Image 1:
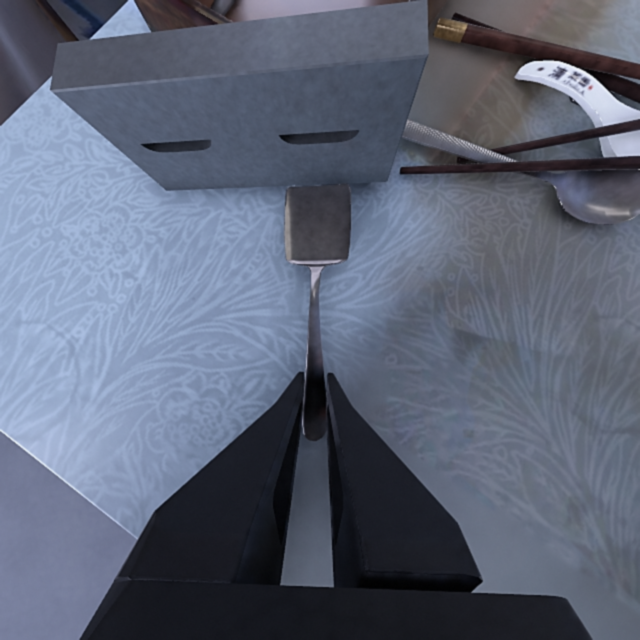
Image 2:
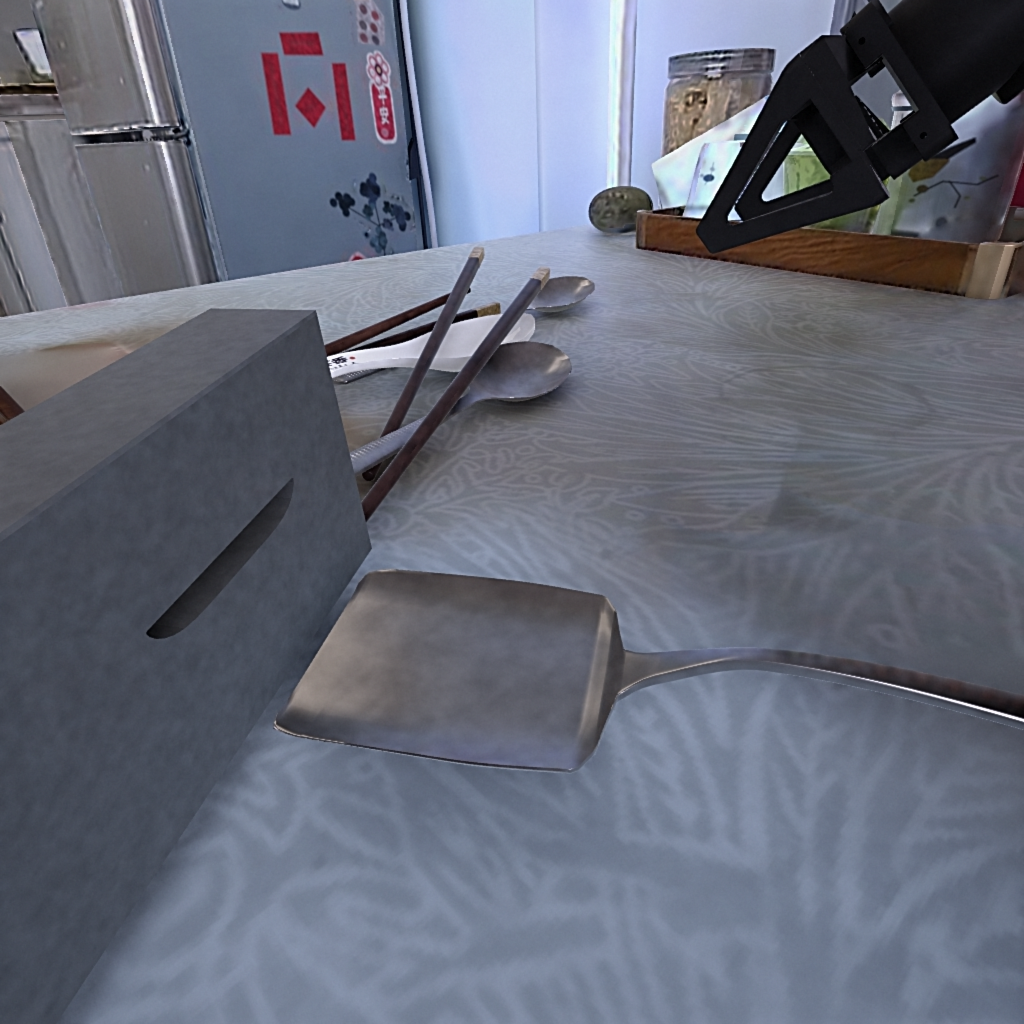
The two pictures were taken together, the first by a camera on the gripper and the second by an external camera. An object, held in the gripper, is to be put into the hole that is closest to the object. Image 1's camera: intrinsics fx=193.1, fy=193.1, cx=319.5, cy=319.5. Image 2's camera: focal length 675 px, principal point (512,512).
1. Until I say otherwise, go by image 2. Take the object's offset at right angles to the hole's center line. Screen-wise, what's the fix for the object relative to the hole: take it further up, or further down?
Take it further up on the screen.

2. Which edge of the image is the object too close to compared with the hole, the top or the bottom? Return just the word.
bottom

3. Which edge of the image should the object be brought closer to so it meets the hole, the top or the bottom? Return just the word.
top

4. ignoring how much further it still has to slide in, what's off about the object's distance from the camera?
it's too far
